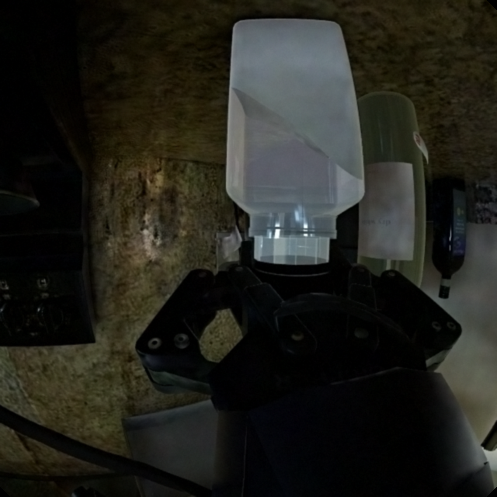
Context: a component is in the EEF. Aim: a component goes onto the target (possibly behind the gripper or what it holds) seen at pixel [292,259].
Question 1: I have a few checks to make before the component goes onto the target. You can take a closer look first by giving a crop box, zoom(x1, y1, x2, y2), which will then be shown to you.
zoom(250, 190, 410, 350)
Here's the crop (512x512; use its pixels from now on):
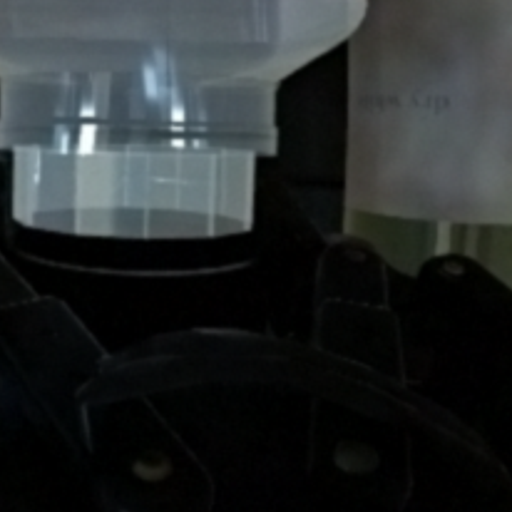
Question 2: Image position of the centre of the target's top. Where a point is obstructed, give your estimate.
(134, 220)
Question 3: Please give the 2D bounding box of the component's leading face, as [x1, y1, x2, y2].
[2, 217, 272, 275]
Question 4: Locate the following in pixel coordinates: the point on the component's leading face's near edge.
(136, 275)
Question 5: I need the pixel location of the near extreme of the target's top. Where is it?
(133, 238)
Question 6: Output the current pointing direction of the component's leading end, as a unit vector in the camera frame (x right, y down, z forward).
[0.00, -0.99, -0.14]
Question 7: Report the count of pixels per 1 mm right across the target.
4.9
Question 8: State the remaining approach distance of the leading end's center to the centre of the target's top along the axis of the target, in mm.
4.4 mm
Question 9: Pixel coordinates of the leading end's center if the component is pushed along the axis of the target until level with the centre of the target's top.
(138, 220)
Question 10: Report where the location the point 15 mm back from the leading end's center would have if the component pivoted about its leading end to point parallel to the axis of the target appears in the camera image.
(134, 313)
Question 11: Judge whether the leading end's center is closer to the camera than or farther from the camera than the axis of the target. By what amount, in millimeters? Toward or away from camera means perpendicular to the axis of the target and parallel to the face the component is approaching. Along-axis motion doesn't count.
Hard to tell from this view: probably between 13.0 mm closer and 4.0 mm farther. I'd look again from closer, or from another side.
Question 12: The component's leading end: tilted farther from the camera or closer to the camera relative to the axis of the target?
Closer
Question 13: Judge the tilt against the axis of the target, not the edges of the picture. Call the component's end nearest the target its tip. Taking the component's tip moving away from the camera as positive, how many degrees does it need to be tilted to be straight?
2.9°
